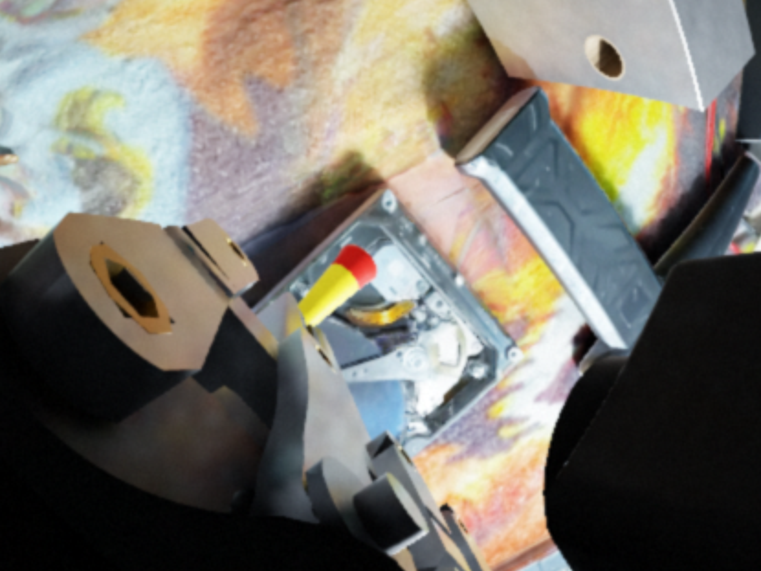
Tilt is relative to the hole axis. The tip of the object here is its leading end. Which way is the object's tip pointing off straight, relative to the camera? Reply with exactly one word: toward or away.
away
